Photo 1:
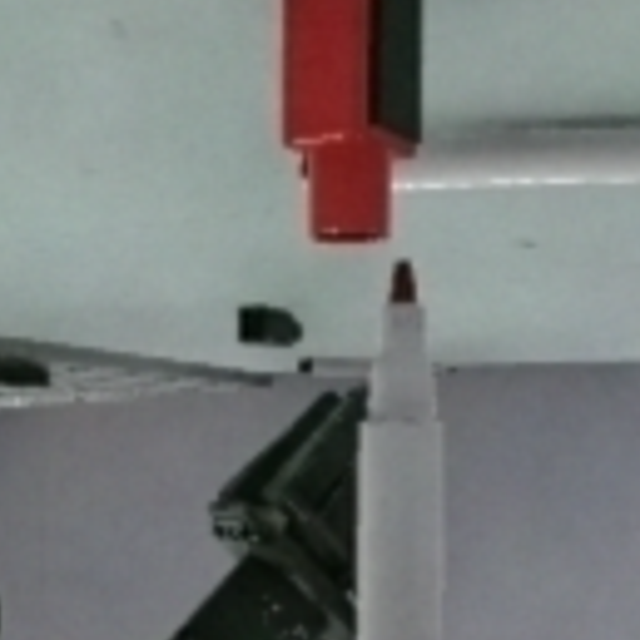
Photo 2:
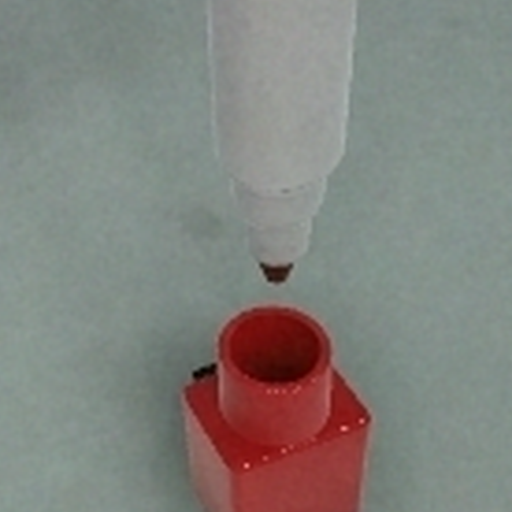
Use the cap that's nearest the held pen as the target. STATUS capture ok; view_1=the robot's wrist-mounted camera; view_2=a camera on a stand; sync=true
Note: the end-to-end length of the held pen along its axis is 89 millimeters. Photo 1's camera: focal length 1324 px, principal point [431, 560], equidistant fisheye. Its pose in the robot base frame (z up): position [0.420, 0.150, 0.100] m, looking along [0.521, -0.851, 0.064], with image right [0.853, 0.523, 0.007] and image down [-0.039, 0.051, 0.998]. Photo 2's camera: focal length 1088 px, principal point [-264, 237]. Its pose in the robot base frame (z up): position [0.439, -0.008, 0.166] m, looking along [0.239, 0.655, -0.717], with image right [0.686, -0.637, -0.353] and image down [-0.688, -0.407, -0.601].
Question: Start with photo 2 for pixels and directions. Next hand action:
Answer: Move the held pen 5.9 mm nearer to the camera. Then slide it straight in.
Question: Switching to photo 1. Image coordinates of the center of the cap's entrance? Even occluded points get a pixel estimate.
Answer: [349, 237]
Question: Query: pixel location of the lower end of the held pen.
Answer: [403, 259]
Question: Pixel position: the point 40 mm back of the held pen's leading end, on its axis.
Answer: [400, 620]
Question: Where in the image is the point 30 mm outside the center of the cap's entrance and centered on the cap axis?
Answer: [350, 508]
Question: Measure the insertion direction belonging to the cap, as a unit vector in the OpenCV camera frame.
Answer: [-0.01, -1.00, -0.06]
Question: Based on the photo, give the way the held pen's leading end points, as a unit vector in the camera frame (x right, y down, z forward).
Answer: [0.01, -1.00, -0.07]
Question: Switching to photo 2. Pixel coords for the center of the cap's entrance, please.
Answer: [273, 347]
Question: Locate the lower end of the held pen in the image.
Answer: [276, 277]
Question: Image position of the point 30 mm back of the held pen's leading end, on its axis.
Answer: [279, 37]
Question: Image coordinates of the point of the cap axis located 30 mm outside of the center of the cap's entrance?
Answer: [274, 119]
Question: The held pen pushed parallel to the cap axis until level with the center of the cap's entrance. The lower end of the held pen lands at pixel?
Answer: [276, 292]
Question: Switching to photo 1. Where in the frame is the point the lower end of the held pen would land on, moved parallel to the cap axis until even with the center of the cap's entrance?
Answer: [403, 237]
